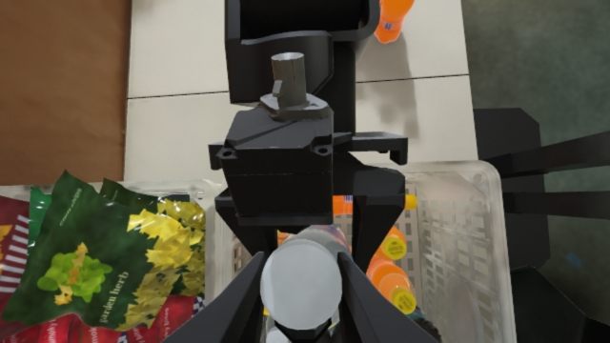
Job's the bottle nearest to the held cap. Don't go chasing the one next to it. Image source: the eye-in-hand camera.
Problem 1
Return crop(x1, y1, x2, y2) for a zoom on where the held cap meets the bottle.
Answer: crop(150, 103, 390, 343)
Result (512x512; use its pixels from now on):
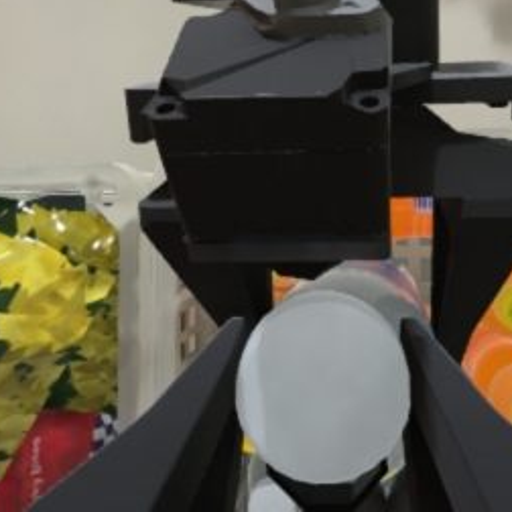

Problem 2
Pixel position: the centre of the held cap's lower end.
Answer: [323, 370]

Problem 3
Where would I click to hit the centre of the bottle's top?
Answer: [325, 446]

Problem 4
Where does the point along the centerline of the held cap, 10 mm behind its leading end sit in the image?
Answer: [323, 389]

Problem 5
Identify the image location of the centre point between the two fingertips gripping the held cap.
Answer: [323, 342]

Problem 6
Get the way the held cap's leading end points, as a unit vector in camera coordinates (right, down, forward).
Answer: [-0.01, 0.09, 1.00]

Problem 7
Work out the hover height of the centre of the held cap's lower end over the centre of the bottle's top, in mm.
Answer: 3.9

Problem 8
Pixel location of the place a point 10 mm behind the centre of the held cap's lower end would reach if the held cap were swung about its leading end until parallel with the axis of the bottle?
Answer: [317, 388]

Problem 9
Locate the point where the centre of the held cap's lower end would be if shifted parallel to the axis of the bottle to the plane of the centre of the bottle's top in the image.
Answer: [325, 364]

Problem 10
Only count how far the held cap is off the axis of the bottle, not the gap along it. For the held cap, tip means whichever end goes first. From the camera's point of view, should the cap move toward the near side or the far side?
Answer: Toward the far side.

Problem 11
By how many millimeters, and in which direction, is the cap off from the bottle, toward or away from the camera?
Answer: 14.6 mm toward the camera

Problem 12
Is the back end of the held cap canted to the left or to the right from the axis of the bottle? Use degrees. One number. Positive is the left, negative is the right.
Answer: -5
